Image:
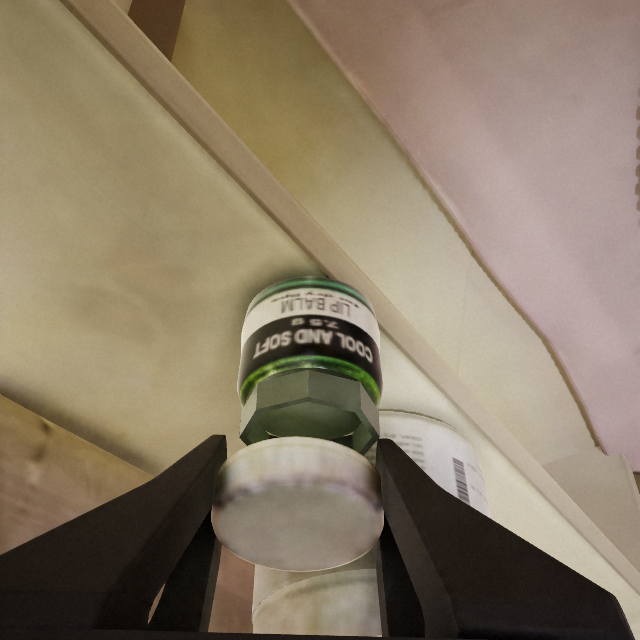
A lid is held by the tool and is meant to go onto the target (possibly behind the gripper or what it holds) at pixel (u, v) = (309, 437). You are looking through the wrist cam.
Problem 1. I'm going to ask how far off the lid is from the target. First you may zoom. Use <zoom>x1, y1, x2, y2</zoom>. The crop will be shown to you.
<zoom>180, 320, 460, 600</zoom>
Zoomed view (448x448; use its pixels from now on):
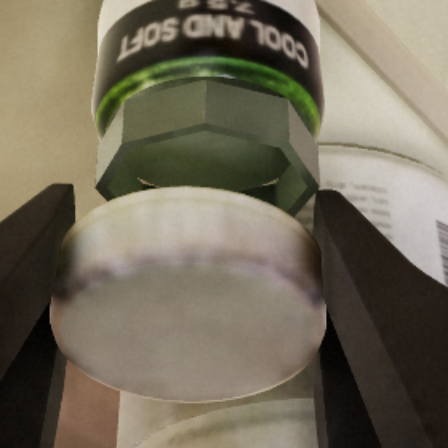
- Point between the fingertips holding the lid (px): (194, 228)
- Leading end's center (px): (190, 269)
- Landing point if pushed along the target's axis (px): (191, 211)
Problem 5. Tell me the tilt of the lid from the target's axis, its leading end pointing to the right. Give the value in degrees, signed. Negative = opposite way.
1
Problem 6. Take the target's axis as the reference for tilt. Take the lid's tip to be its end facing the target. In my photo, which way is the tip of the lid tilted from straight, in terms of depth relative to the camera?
Away from the camera
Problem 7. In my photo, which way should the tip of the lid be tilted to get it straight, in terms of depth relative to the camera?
Toward the camera
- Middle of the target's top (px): (207, 187)
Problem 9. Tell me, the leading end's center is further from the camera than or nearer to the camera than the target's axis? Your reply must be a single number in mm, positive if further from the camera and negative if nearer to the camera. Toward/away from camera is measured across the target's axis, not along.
5.7
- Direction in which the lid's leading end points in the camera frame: [0.01, -0.68, 0.73]
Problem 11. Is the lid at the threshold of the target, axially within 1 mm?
No
